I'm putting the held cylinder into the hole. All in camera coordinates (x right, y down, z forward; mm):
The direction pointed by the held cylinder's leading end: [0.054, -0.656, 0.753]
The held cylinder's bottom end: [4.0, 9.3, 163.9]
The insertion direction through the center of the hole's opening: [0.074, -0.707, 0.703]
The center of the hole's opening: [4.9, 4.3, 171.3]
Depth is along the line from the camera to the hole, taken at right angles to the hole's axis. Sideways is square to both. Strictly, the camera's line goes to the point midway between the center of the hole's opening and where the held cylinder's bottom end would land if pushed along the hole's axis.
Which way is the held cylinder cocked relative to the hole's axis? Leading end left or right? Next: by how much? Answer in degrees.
Left, 1°
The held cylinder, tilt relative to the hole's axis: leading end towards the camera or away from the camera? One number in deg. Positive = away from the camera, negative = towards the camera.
4
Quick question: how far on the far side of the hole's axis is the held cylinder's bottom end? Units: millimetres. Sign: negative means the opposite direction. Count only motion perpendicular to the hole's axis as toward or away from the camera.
-1.8
